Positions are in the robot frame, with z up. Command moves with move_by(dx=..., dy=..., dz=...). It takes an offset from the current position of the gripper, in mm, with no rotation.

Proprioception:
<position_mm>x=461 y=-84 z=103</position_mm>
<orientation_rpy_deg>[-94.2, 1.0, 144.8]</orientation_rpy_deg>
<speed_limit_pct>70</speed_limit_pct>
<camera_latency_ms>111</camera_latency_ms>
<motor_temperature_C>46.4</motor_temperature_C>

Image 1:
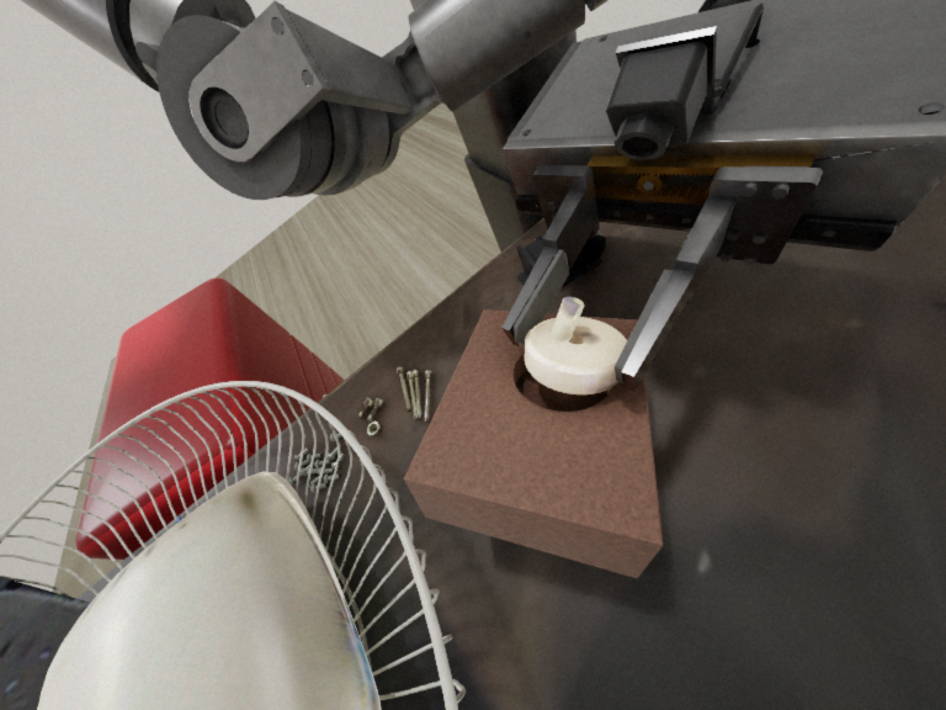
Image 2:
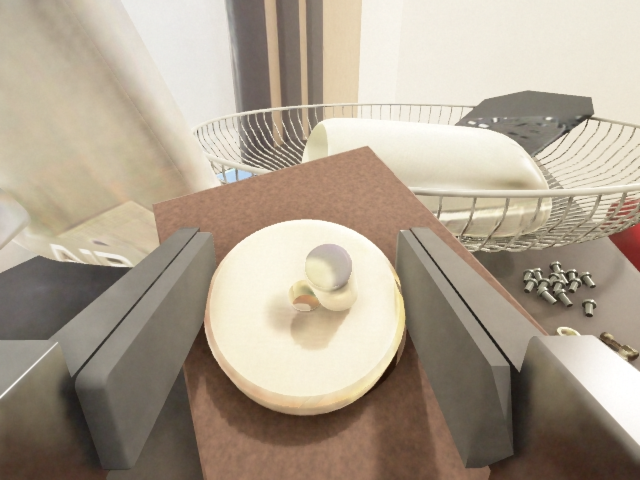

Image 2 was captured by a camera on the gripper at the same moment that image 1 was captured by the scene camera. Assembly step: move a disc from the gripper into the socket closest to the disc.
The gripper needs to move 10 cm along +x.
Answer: move_by(dx=100, dy=0, dz=0)
